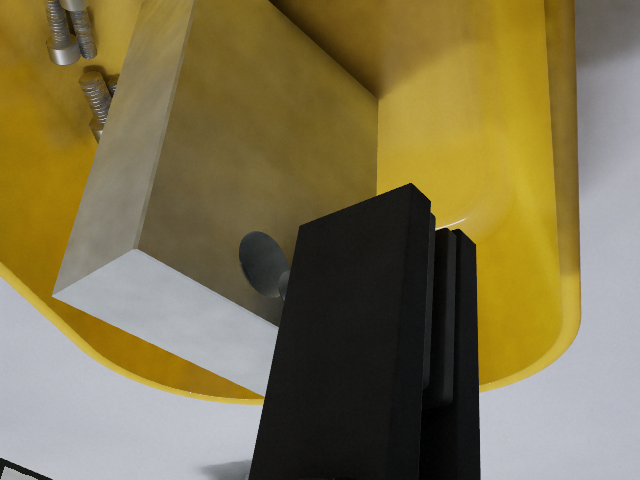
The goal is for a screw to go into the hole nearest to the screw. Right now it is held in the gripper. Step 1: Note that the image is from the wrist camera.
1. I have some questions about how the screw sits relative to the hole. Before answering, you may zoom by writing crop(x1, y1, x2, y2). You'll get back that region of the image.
crop(170, 210, 390, 430)
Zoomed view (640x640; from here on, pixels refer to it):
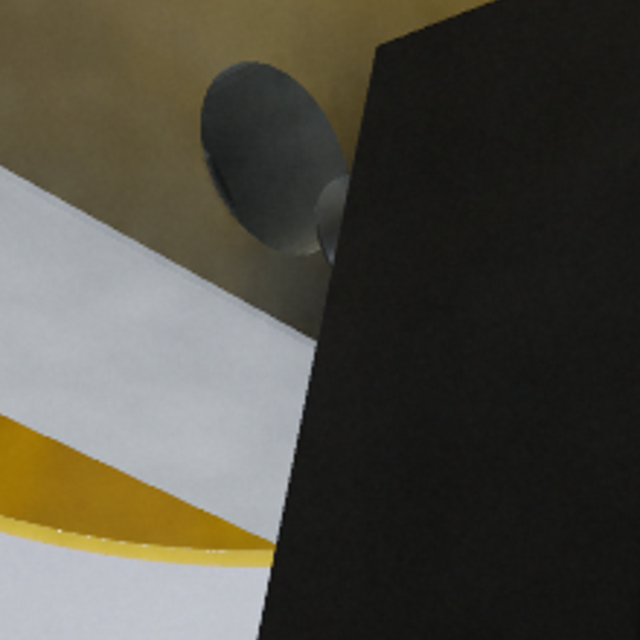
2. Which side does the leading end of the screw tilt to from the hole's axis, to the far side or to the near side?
Near side
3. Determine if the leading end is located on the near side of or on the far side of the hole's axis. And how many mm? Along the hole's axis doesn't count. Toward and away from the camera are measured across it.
1 mm to the far side
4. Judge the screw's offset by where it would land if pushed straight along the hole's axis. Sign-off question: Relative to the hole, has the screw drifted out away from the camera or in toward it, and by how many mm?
Out away from the camera, 1 mm
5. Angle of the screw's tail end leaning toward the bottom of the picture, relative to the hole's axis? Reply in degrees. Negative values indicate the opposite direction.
0
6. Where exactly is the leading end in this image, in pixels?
(353, 241)
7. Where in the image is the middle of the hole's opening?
(276, 157)
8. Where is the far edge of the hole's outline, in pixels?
(335, 132)
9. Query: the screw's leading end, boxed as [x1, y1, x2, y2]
[310, 182, 393, 300]
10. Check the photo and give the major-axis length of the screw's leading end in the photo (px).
126
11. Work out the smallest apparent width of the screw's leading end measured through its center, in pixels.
71
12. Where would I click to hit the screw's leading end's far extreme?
(384, 225)
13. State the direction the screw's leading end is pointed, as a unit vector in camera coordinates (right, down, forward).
[-0.77, 0.37, 0.51]
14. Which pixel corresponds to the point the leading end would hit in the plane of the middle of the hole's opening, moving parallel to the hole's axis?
(330, 250)
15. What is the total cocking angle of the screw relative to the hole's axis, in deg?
4
